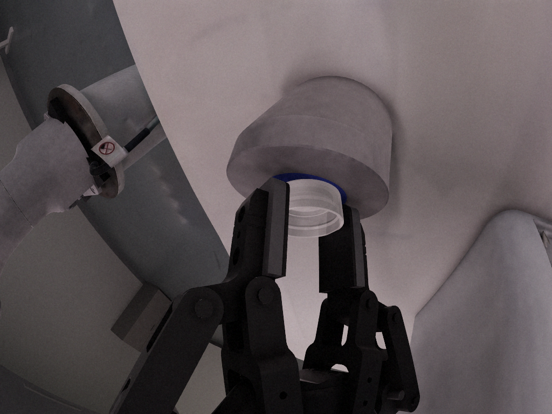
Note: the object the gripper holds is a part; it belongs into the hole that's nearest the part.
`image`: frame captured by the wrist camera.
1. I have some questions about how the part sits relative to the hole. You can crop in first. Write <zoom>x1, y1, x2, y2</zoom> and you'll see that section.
<zoom>240, 130, 380, 270</zoom>
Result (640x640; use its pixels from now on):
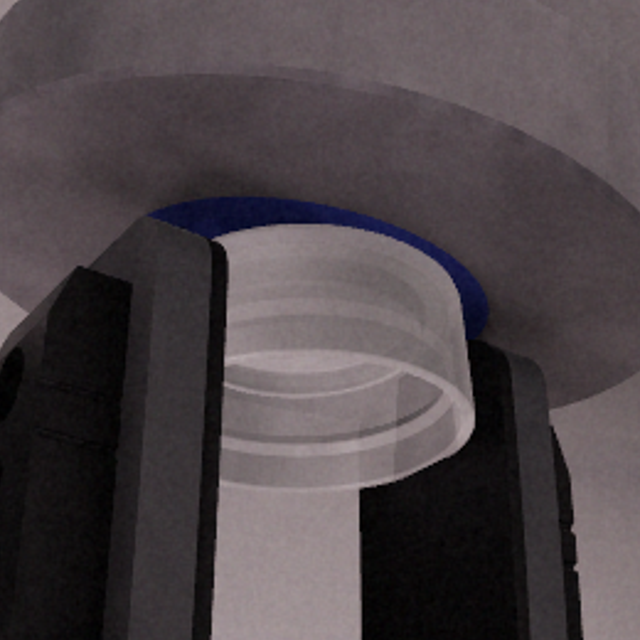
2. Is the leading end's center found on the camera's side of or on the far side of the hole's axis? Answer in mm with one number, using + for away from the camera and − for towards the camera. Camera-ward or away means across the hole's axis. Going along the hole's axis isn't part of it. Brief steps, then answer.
Leading end at [299, 309], hole at [300, 293]
Gap along the axis ≈ 5.1 mm
Pushed straight in, it lands at [308, 263]
Its miss has a component of 30.2 px towards the camera
Scale that way ≈ 4.14 px/mm
Offset = 30.2 / 4.14 = 7.3 mm
So: -7.3
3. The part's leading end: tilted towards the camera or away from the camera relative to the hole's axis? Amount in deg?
7° away
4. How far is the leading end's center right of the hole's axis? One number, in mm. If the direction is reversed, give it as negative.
0.2
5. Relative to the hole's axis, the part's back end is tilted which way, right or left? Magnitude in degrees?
10° right
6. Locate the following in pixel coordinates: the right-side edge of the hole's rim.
[451, 321]
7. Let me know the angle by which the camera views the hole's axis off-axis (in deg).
66
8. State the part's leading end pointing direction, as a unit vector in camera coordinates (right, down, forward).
[0.04, -0.89, 0.46]
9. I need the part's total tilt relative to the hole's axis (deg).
12
